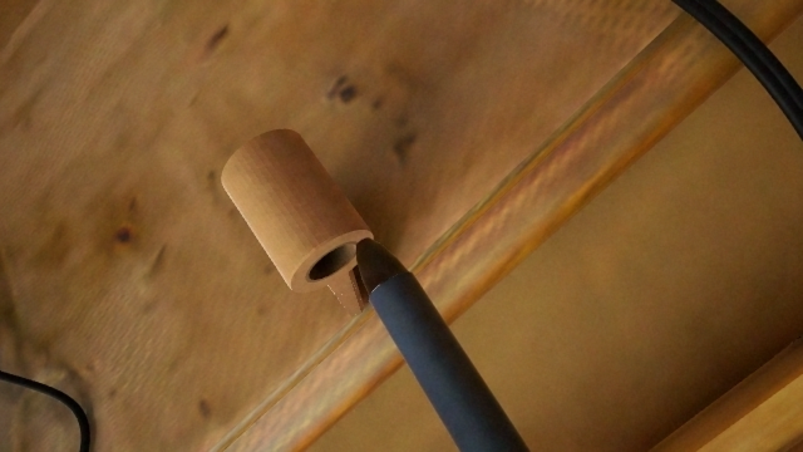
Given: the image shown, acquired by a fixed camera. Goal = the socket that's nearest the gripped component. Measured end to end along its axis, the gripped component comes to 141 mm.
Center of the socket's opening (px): (333,262)
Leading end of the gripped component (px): (362,241)
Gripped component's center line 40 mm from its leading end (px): (466,406)
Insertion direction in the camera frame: [-0.57, -0.74, 0.36]
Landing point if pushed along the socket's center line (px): (356,233)

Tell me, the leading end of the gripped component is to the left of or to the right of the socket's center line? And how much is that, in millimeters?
Right, 7.5 mm

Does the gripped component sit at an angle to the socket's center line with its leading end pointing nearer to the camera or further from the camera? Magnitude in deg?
Further, 9 degrees

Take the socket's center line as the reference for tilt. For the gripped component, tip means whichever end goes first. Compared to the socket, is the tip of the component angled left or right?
Right.

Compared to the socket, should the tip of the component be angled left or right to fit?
Left.

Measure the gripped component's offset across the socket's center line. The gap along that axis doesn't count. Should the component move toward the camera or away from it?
away

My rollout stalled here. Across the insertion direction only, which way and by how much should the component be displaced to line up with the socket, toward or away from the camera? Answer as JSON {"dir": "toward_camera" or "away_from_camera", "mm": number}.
{"dir": "away_from_camera", "mm": 5.7}
